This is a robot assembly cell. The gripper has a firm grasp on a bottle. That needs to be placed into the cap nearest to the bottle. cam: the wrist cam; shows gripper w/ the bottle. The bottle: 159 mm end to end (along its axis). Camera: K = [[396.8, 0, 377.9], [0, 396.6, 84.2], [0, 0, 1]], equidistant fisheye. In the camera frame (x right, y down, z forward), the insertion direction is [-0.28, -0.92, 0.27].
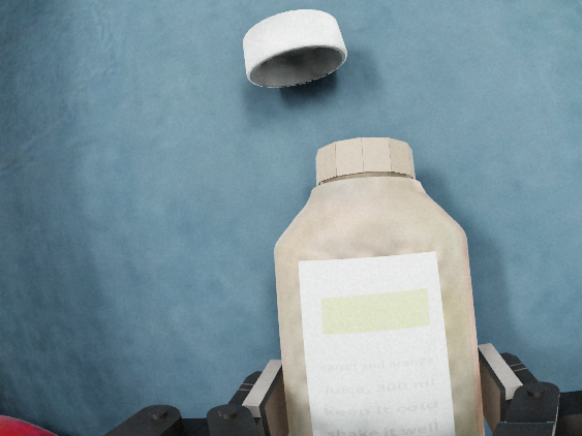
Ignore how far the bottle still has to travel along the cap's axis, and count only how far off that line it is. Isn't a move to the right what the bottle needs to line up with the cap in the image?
No

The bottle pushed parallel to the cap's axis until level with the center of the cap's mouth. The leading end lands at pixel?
[335, 55]

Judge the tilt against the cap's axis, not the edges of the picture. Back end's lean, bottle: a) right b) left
b

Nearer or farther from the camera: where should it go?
farther

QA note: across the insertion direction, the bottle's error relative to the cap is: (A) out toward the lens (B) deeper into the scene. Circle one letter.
A

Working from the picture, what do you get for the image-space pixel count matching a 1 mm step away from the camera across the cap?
0.9

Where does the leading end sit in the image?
[363, 154]

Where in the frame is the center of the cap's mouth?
[298, 68]

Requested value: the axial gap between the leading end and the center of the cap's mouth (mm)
40.6

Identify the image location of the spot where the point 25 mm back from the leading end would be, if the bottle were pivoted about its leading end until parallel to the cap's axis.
[383, 218]

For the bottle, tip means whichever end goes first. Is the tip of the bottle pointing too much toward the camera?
No

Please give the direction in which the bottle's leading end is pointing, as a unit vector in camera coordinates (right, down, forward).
[-0.08, -0.88, 0.47]
